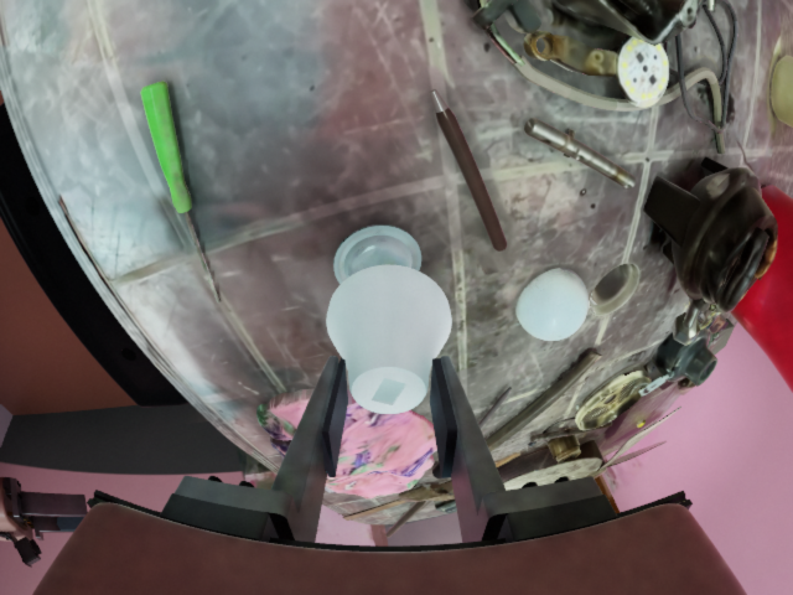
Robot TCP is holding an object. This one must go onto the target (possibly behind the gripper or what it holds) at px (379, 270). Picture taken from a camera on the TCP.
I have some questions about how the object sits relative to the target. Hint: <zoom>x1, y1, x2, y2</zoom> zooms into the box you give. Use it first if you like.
<zoom>280, 180, 500, 400</zoom>
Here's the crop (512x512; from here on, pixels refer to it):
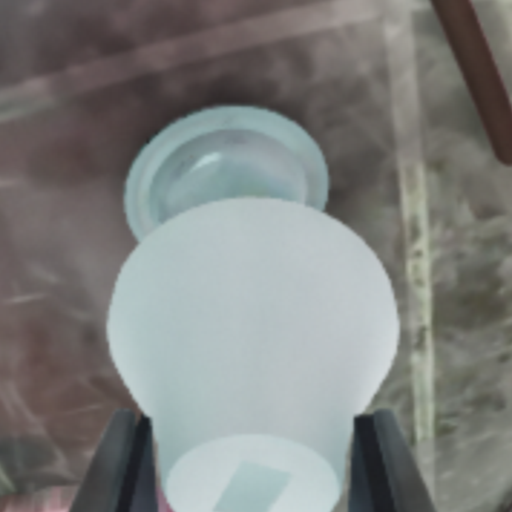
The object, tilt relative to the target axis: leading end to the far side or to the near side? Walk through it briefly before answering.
Leading end at x=253, y=316
30 mm back along its center line: x=252, y=420
If it were straight, that would be at x=280, y=429
The difference has a component of 13.2 px to the near side
At about 3.43 px/mm, that's 13.2 / 3.43 = 3.8 mm
Its back end leans asin(3.8 / 30) = 7° that way, so its leading end points to the far side
=> far side
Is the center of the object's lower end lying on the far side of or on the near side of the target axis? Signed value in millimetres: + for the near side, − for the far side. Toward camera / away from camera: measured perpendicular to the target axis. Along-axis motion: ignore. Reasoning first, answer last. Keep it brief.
Leading end at x=253, y=316, target at x=231, y=210
Gap along the axis ≈ 36.6 mm
Pushed straight on, it lands at x=228, y=213
Its miss has a component of 2.1 px to the far side
Scale that way ≈ 3.34 px/mm
Offset = 2.1 / 3.34 = 0.6 mm
=> -0.6
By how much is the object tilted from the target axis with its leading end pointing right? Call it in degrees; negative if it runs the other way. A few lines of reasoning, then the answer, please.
Leading end at x=253, y=316
30 mm back along its center line: x=252, y=420
If it were straight, that would be at x=280, y=429
The difference has a component of 24.7 px left
At about 5.59 px/mm, that's 24.7 / 5.59 = 4.4 mm
Its back end leans asin(4.4 / 30) = 8° that way, so its leading end points right
=> 8
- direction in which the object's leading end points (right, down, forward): [-0.01, -0.57, 0.82]
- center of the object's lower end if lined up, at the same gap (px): x=256, y=313
